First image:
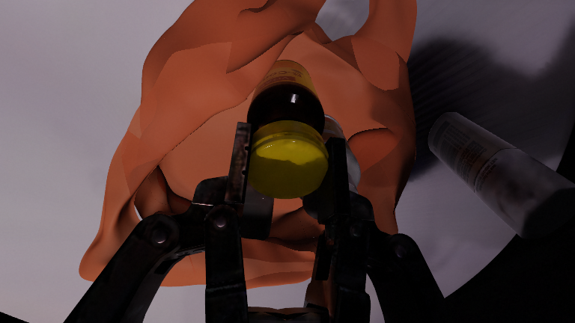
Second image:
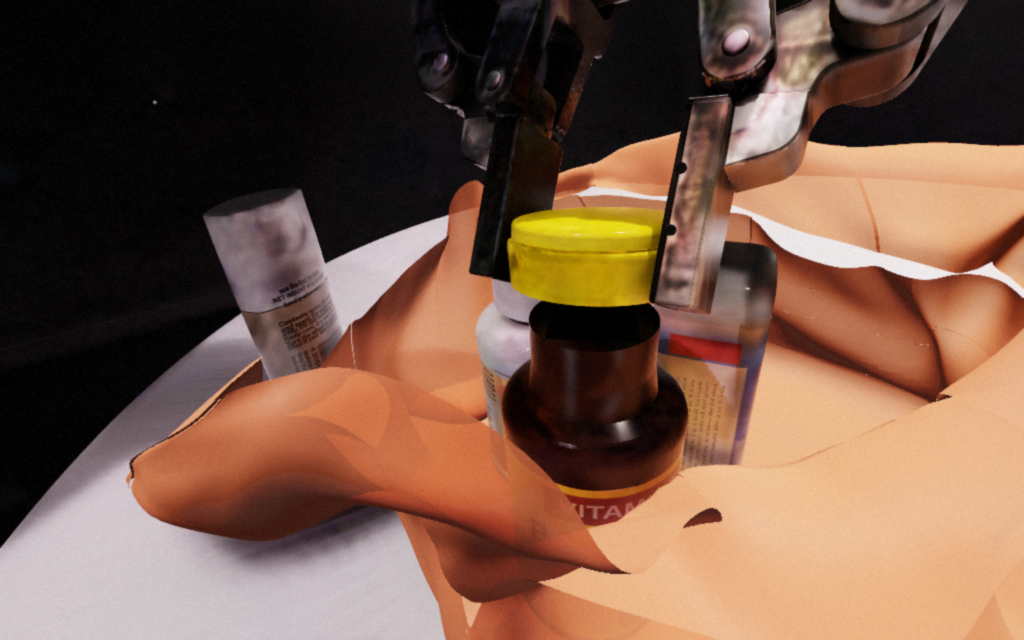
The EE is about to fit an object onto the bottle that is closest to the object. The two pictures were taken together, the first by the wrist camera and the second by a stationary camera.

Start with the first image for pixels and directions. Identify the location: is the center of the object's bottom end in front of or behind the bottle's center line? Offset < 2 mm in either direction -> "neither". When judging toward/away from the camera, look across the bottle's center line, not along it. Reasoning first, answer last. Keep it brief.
The first image: leading end at [286, 153], bottle at [286, 143]
The second image: leading end at [595, 279], bottle at [593, 316]
Let g be the gap along the axis, d the offset away from the first image's camera, and s the offset to the right in the first image
s ≈ -0.4 mm
In the first image it looks 5.1 mm out along the axis: 0.49 g + 0.87 d = 5.1
In the second image it looks 8.8 mm out along the axis: 0.87 g + 0.48 d + 0.1 s = 8.8
Solving: g = 10.0 mm, d = 0.2 mm
Answer: neither
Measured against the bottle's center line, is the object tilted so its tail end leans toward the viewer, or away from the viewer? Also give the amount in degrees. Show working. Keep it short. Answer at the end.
If it were straight, the object would be seen about 31° from end-on
It's seen about 40° from end-on
Its tail end leans 40 - 31 = 9° away from the viewer, so its leading end points toward the viewer
Answer: 9 degrees away
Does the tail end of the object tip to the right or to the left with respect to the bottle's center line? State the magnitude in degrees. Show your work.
Leading end at [286, 153]
10 mm back along its center line: [286, 167]
If it were straight, that would be at [286, 164]
The difference has a component of 0.5 px to the right
At about 2.11 px/mm, that's 0.5 / 2.11 = 0.2 mm
Its tail end leans asin(0.2 / 10) = 1° that way, so its leading end points to the left
Answer: 1 degree right
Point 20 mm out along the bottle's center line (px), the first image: [287, 164]
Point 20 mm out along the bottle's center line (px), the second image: [594, 238]
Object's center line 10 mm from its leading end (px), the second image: [596, 236]
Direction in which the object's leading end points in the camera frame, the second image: [0.04, 0.94, 0.35]
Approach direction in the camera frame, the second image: [0.07, 0.87, 0.49]
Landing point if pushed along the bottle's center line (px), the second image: [594, 316]
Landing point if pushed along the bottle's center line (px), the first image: [285, 144]
